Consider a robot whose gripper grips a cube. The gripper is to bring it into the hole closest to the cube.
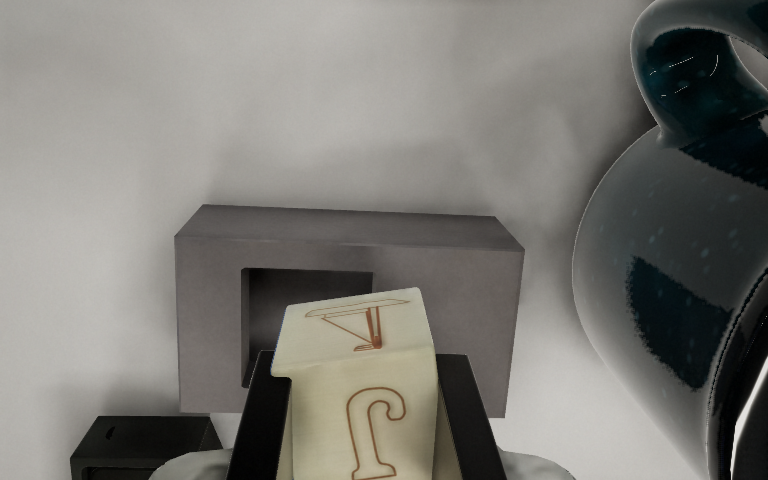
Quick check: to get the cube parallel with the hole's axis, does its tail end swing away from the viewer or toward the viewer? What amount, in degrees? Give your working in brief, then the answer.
If it were straight, the cube would be seen about 26° from end-on
It's seen about 27° from end-on
Its tail end leans 27 - 26 = 1° away from the viewer, so its leading end points toward the viewer
Answer: 1 degree toward
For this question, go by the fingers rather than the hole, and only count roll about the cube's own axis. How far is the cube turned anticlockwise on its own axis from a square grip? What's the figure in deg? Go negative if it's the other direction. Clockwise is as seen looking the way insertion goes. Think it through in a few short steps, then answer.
Across its leading end, its midline runs from (296, 363) to (427, 345)
Square in the fingers, that would run from (295, 353) to (427, 356)
So it's rolled about 10° anticlockwise
Answer: 10
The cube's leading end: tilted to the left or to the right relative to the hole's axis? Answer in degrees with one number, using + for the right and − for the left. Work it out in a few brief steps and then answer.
Leading end at (361, 354)
20 mm back along its center line: (362, 401)
If it were straight, that would be at (364, 399)
The difference has a component of 1.9 px to the left
At about 5.07 px/mm, that's 1.9 / 5.07 = 0.4 mm
Its tail end leans asin(0.4 / 20) = 1° that way, so its leading end points to the right
Answer: 1
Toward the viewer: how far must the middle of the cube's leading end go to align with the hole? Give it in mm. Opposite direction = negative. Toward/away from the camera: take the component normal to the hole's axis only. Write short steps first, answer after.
Leading end at (361, 354), hole at (307, 331)
Gap along the axis ≈ 14.1 mm
Pushed straight in, it lands at (360, 329)
Its miss has a component of 3.0 px toward the viewer
Scale that way ≈ 3.76 px/mm
Offset = 3.0 / 3.76 = 0.8 mm
Answer: -0.8
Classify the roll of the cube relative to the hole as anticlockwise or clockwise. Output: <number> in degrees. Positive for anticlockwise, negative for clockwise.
11
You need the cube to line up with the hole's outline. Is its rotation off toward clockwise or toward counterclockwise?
It's off toward counterclockwise.
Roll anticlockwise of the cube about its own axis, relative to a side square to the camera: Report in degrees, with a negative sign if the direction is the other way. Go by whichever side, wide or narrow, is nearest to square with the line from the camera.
7
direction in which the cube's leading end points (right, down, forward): [-0.04, -0.30, 0.95]
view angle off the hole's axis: 24 degrees
